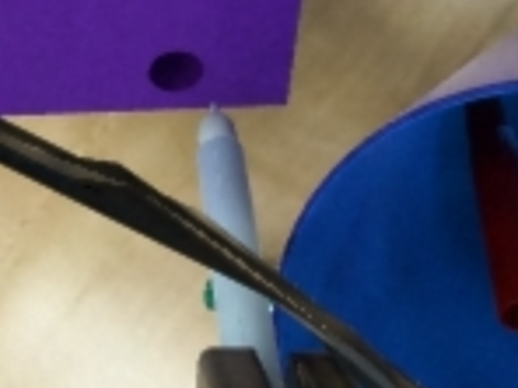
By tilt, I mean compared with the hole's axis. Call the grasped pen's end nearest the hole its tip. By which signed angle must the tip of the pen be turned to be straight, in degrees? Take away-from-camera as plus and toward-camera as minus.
-7°
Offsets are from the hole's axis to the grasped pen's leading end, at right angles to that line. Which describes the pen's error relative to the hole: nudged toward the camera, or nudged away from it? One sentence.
It's nudged away from the camera.
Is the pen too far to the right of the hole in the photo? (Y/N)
Y
